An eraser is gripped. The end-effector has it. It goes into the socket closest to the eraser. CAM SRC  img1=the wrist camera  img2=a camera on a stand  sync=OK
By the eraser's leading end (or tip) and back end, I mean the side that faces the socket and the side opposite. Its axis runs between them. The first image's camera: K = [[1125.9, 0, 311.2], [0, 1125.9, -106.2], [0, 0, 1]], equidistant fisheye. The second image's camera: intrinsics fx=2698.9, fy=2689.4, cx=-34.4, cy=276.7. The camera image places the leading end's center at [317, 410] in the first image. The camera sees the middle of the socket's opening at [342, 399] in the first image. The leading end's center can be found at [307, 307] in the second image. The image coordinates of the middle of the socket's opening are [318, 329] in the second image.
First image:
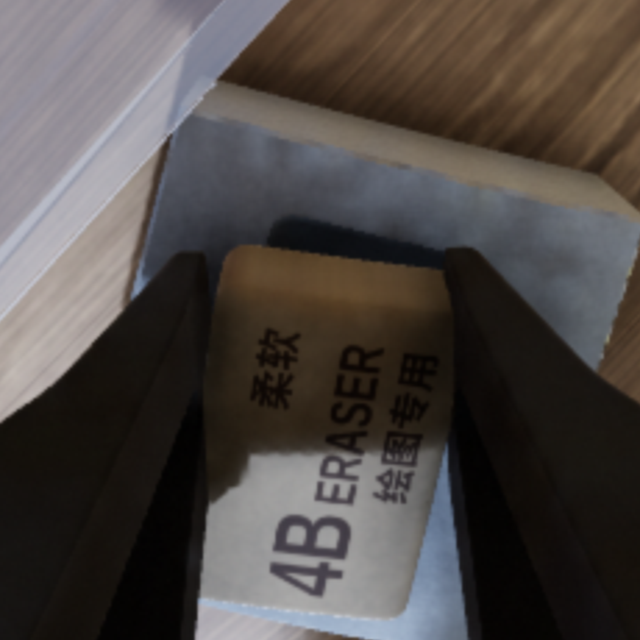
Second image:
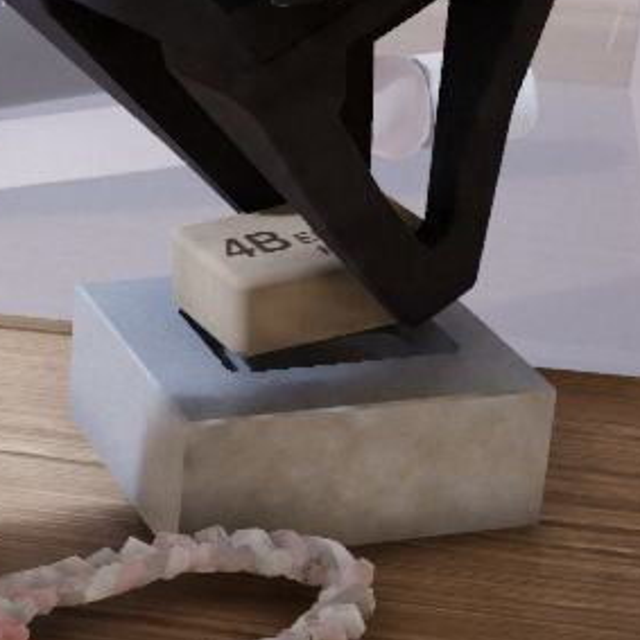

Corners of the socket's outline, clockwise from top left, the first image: [275, 209], [504, 264], [403, 562], [190, 516]
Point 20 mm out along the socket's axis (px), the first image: [348, 481]
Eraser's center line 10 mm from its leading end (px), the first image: [317, 456]
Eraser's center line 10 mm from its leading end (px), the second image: [308, 251]
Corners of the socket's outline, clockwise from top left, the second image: [174, 307], [398, 287], [466, 351], [231, 374]
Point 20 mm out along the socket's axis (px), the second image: [328, 214]
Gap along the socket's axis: 2.7 mm
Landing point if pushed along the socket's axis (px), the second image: [306, 322]
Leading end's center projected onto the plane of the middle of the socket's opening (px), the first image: [317, 400]

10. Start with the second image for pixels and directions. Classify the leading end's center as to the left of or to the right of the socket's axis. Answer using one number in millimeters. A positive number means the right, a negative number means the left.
-1.9

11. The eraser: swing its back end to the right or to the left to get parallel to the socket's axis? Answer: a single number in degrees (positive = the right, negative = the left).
4

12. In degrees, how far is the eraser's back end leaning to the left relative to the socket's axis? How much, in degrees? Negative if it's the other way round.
4

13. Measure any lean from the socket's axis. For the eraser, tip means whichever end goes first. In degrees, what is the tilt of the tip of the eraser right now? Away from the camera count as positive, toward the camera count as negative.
+2°

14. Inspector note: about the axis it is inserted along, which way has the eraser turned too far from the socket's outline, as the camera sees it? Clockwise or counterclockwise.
counterclockwise

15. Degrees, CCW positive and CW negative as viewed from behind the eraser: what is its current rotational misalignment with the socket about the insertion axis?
6°

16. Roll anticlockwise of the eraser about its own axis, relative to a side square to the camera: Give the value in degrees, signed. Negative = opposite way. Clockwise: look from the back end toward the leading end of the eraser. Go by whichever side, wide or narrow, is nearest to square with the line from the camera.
29

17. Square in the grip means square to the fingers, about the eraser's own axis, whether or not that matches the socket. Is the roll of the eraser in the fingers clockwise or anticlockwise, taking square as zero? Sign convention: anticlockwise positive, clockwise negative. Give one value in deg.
-10

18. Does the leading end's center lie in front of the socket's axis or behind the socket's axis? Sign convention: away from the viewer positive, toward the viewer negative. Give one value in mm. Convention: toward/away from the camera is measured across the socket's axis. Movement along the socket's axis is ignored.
2.1

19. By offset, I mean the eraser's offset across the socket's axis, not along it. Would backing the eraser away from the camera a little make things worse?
Yes

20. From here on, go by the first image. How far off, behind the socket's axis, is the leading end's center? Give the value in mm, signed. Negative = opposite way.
0.0
